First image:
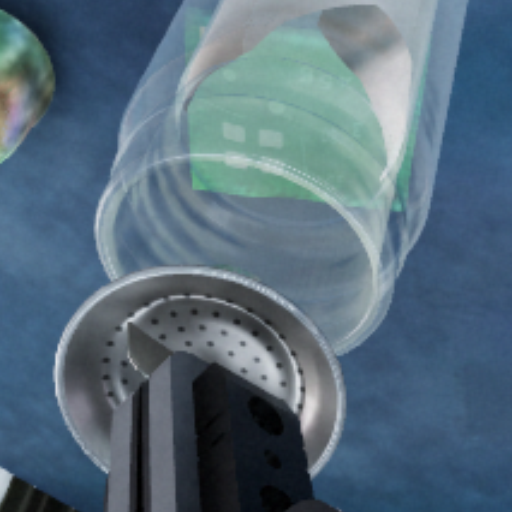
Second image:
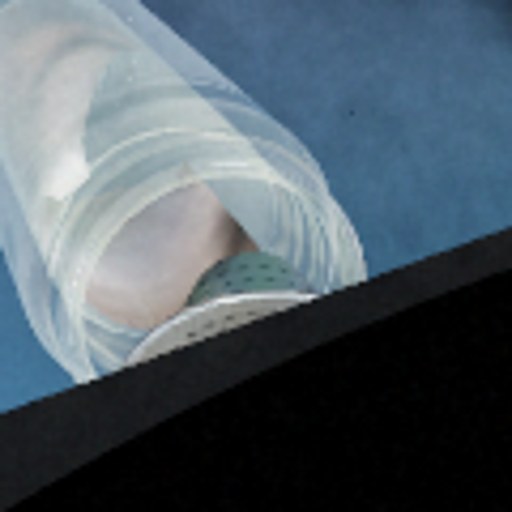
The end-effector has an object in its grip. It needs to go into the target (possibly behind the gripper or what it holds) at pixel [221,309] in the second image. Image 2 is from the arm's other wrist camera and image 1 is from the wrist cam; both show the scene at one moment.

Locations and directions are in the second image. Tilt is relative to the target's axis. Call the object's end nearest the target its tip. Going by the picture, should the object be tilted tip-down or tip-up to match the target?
tip-down

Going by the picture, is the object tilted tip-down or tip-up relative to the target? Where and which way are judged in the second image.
tip-up

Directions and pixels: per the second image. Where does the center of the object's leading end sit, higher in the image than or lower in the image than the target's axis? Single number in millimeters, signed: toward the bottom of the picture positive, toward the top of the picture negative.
-4

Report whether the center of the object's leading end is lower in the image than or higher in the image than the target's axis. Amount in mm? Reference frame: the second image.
4 mm higher

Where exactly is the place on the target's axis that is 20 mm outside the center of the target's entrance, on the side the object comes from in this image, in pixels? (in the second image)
(257, 360)

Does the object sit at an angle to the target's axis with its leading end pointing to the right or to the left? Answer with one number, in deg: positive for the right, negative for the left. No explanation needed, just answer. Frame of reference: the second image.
13

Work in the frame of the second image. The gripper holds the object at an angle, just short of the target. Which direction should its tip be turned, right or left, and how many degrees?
Left, 13 degrees

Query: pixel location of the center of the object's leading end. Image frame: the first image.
(224, 314)

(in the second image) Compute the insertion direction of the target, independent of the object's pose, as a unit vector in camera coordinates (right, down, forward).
[-0.36, -0.34, 0.87]

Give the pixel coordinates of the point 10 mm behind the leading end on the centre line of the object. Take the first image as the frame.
(215, 342)

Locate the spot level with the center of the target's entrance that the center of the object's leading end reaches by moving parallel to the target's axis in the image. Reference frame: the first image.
(233, 290)

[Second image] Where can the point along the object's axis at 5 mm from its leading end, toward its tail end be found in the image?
(252, 317)

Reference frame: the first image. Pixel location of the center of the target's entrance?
(238, 271)

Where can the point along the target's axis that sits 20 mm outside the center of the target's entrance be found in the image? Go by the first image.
(209, 354)

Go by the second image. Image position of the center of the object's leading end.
(250, 298)

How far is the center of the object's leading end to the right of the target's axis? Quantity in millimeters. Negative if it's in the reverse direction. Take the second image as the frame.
3

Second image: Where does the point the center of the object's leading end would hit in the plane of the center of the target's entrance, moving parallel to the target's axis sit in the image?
(239, 284)
